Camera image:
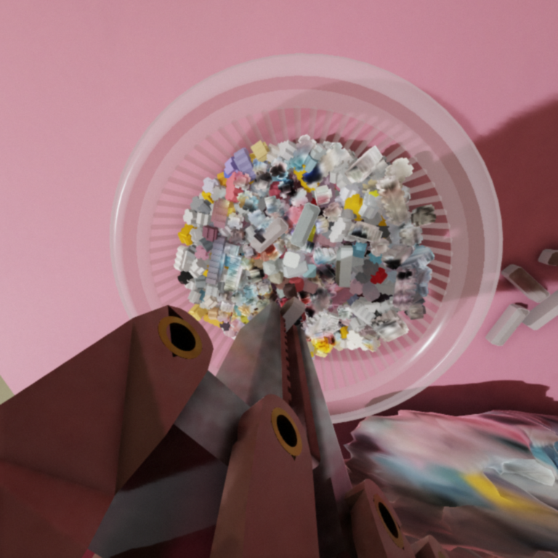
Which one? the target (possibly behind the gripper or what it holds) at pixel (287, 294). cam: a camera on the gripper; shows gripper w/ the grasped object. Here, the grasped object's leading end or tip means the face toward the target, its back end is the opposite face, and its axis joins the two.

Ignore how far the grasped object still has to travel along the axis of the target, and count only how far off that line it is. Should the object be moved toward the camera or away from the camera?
toward the camera
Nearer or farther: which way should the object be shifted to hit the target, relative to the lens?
Nearer
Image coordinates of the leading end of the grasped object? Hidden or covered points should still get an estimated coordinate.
[283, 315]
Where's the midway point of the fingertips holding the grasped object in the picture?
[271, 334]
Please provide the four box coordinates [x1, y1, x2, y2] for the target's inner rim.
[119, 71, 487, 419]
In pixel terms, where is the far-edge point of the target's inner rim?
[265, 415]
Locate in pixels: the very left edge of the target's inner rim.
[119, 262]
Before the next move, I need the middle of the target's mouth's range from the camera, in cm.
9.9 cm
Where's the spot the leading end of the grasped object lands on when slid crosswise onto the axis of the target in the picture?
[286, 299]
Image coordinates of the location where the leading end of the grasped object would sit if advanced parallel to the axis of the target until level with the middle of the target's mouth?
[284, 310]
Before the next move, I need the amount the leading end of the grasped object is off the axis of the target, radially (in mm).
8.1 mm
